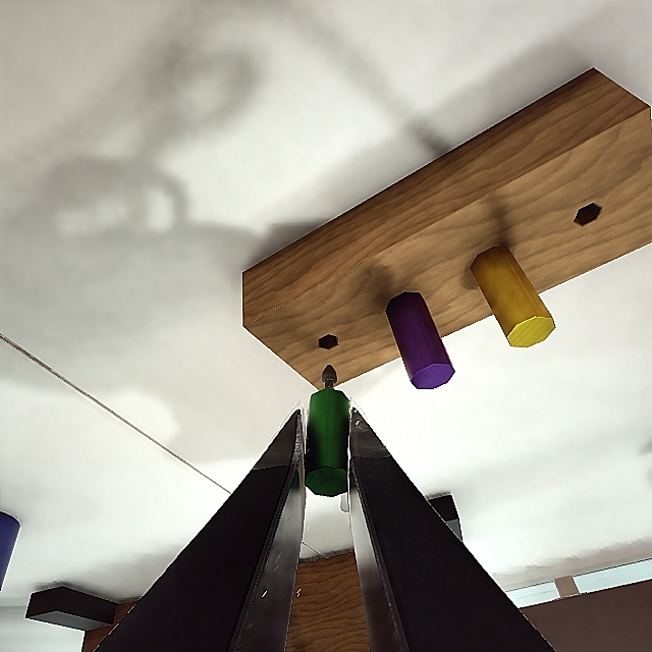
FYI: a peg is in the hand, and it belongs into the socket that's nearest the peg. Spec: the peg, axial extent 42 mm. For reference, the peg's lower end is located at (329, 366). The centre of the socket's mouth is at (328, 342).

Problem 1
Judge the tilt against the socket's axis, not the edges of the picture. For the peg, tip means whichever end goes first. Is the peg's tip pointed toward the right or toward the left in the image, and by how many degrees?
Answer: Toward the right, 6.3°

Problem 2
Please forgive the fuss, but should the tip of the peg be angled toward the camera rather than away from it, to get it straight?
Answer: Yes

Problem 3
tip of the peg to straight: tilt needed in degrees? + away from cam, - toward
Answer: -14.0°

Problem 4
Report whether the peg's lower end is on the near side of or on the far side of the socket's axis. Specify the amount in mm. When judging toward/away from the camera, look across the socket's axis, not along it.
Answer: 3.8 mm to the far side
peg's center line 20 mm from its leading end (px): (329, 413)
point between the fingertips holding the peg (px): (329, 414)
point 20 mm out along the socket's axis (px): (338, 396)
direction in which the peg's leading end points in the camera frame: [0.01, -0.56, 0.83]
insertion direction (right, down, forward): [-0.13, -0.73, 0.67]
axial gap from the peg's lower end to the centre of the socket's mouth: 6.1 mm
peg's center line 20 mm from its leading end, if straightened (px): (339, 423)
